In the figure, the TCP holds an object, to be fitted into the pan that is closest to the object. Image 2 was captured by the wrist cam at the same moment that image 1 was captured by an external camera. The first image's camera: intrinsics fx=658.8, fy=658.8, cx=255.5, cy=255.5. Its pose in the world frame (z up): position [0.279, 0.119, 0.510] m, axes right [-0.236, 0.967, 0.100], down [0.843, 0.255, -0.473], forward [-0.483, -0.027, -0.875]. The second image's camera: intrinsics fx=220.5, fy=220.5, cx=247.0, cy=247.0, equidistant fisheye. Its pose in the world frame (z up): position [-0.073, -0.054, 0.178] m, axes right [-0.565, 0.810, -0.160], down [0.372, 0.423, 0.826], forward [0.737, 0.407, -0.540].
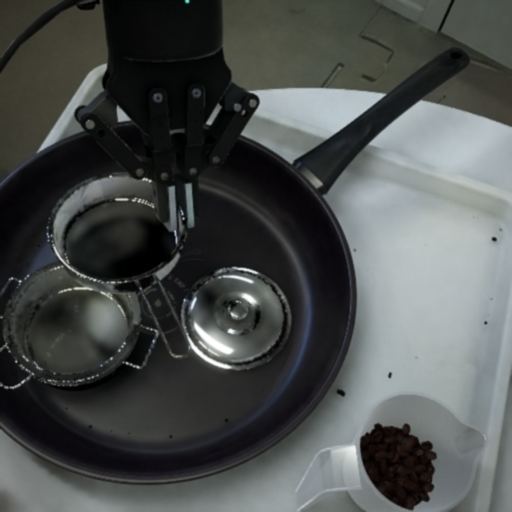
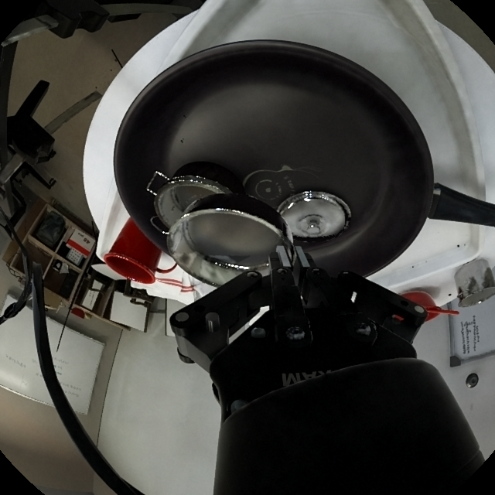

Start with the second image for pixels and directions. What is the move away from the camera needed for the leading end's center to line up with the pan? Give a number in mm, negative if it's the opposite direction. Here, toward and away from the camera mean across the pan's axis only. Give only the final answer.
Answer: 17

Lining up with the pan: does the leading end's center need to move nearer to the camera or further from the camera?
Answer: further

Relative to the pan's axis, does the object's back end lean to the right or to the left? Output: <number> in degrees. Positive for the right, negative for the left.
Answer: 0

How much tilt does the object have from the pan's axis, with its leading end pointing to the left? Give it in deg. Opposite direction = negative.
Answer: 0

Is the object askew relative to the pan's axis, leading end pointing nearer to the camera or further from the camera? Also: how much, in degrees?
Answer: further, 6°

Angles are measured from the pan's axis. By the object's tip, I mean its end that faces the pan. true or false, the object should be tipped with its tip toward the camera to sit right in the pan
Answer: true

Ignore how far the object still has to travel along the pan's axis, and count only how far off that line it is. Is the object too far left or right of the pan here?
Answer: left

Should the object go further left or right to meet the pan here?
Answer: right

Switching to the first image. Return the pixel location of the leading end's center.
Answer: (121, 244)

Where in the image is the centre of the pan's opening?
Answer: (158, 275)

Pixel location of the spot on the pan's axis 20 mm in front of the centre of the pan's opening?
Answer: (157, 263)

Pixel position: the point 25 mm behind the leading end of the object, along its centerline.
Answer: (118, 223)

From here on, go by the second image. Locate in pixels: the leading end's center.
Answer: (235, 235)

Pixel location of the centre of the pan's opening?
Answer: (265, 225)

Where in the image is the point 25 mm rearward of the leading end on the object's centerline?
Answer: (229, 260)

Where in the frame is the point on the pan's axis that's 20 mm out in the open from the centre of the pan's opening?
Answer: (262, 242)

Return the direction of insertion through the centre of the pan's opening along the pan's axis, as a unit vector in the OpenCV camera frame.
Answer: [0.16, -0.83, 0.54]

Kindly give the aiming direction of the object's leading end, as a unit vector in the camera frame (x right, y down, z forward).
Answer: [0.14, -0.77, 0.63]

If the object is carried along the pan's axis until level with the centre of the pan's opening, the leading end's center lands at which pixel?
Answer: (242, 208)

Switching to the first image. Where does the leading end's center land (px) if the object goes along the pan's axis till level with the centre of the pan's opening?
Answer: (124, 262)
